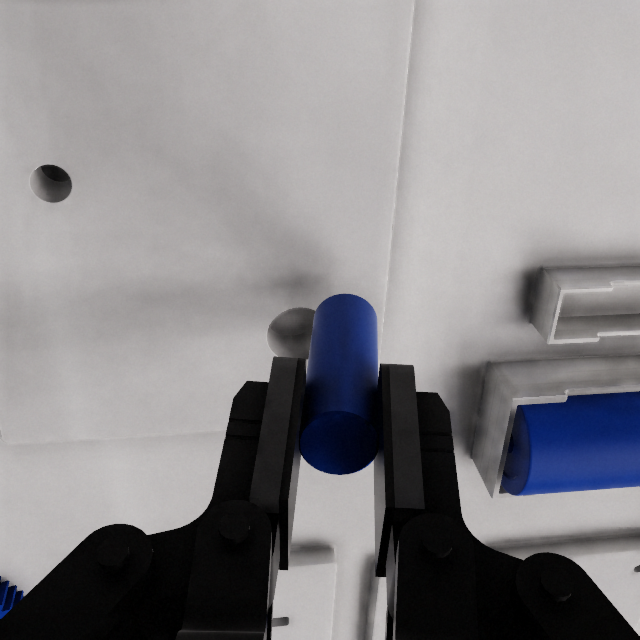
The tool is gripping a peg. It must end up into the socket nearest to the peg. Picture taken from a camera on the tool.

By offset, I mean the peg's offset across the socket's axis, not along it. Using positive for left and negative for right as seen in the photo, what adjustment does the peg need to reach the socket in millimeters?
+12.9 mm
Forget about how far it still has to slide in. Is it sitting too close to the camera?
Yes
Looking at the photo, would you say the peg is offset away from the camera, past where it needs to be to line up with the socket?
No
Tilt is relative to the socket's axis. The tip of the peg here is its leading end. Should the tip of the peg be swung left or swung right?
It should be swung left.
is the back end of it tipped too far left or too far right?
left
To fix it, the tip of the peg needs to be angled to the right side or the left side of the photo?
It needs to be angled to the left side.
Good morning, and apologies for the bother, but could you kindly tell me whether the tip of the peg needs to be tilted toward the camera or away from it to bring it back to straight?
Toward
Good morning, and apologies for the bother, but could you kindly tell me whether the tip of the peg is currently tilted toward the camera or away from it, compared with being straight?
Away
